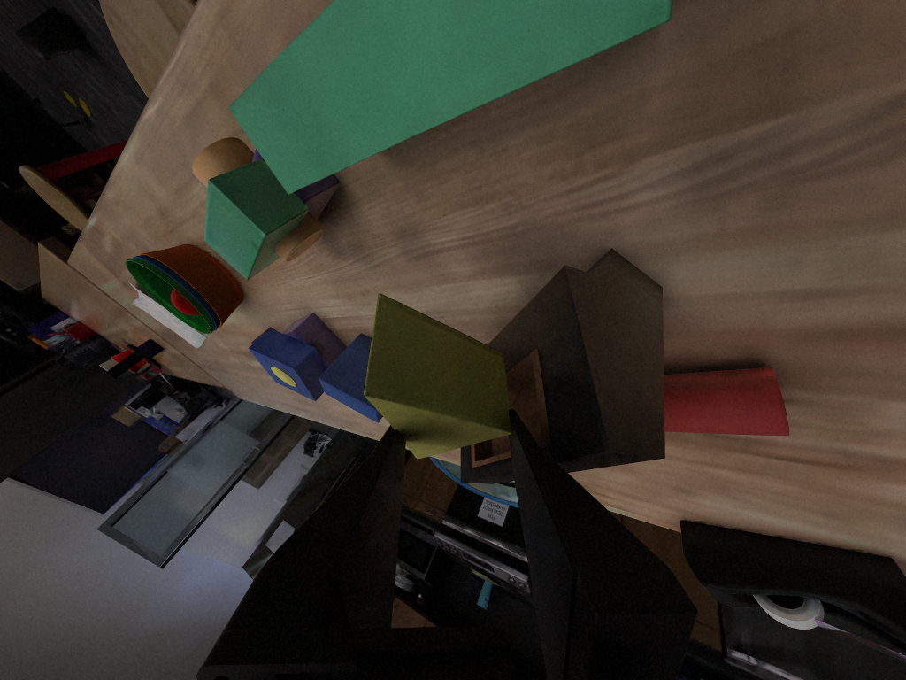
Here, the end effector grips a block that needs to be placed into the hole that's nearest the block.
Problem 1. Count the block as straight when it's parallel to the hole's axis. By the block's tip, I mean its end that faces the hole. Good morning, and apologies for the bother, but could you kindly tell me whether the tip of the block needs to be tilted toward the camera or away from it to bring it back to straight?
Toward
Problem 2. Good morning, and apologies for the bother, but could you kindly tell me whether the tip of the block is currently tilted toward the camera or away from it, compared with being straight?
Away
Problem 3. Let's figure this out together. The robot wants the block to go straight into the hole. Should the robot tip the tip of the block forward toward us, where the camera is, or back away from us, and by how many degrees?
Forward toward us, 20 degrees.
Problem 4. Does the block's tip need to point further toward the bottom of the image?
No
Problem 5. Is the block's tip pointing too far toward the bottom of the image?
Yes
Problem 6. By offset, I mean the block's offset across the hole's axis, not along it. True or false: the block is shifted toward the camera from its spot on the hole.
True
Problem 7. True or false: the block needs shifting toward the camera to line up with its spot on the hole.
False
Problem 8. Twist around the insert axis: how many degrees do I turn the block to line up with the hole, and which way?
3°, clockwise
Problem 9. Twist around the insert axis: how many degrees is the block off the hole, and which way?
3°, counterclockwise
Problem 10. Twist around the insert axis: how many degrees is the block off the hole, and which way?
3°, counterclockwise
